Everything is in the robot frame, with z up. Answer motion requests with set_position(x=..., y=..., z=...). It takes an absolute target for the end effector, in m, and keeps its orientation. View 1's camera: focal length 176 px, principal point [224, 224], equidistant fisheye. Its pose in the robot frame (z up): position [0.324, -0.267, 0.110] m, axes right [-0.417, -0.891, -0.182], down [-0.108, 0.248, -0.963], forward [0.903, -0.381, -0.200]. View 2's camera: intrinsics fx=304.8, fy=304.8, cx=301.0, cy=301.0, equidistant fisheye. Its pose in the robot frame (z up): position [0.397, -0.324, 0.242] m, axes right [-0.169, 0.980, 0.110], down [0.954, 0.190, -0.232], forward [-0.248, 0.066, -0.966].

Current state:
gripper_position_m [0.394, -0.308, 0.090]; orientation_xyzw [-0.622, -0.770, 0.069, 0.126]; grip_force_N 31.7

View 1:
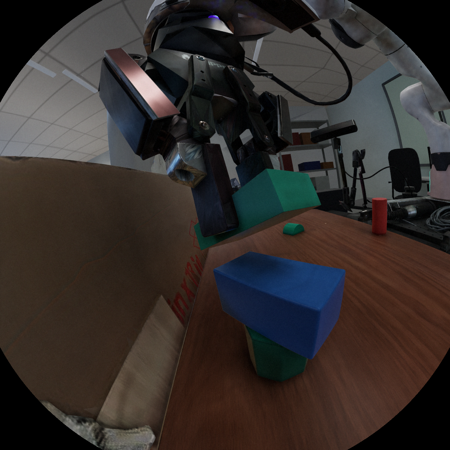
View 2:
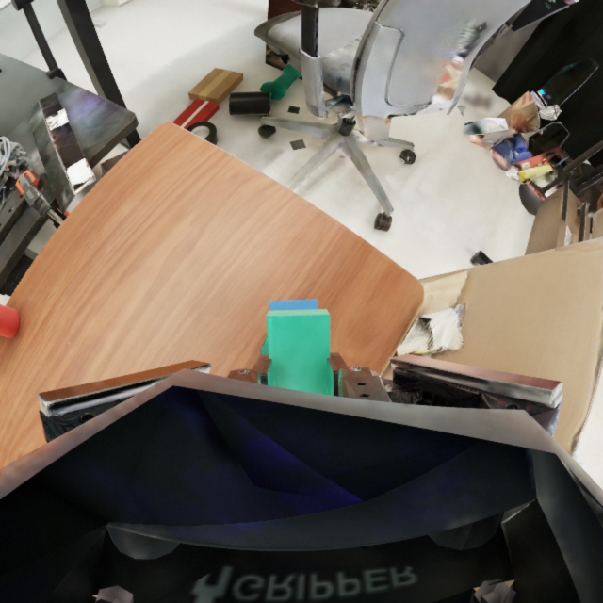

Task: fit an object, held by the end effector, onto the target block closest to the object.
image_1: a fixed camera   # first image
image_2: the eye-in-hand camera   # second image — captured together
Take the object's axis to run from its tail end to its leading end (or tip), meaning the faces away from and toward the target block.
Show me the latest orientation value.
[-0.622, -0.770, 0.069, 0.126]

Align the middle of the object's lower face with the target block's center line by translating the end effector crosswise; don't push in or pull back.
set_position(x=0.384, y=-0.310, z=0.090)
